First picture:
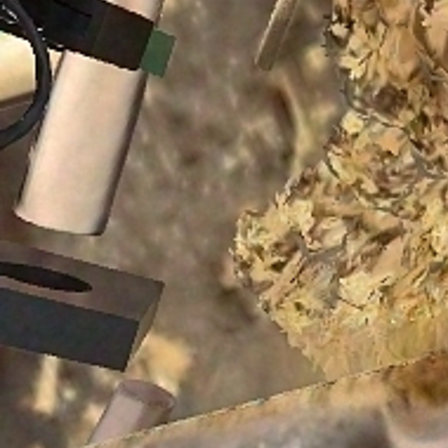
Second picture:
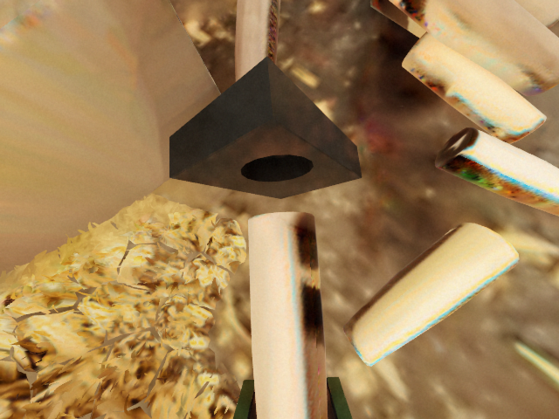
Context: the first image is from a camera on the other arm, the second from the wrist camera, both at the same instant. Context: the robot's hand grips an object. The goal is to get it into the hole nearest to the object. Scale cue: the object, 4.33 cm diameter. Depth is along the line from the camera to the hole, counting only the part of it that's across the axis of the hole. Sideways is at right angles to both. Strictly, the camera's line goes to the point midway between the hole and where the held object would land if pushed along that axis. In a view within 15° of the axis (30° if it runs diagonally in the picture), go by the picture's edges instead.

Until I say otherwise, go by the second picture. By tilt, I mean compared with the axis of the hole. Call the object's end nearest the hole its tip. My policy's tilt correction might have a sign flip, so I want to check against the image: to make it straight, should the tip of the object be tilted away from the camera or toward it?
The tip should be tilted toward the camera.

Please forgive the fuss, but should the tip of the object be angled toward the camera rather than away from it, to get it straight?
Yes

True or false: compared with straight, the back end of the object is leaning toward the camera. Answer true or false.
true

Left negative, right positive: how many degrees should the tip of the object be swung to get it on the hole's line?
-2°
